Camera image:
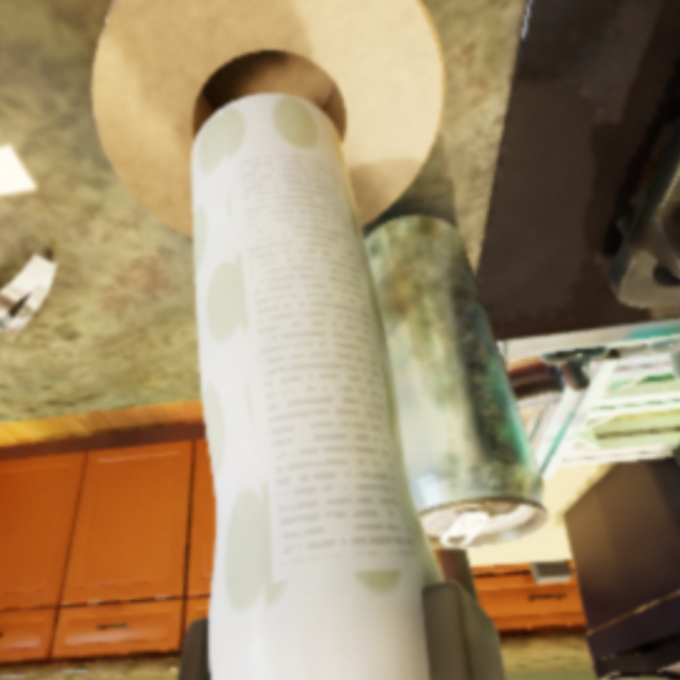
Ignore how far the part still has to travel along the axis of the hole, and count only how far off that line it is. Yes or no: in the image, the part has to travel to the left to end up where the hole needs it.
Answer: No

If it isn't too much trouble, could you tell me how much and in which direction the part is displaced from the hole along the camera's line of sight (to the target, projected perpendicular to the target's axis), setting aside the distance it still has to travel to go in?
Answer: 7.8 mm away from the camera

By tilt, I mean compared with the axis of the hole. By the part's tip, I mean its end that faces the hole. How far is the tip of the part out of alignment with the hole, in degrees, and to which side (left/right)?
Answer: 3.5 degrees, left

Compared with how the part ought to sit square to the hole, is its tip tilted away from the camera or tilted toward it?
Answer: Toward it

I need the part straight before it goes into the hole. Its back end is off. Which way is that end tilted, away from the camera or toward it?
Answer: Away from the camera.

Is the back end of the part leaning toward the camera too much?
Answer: No
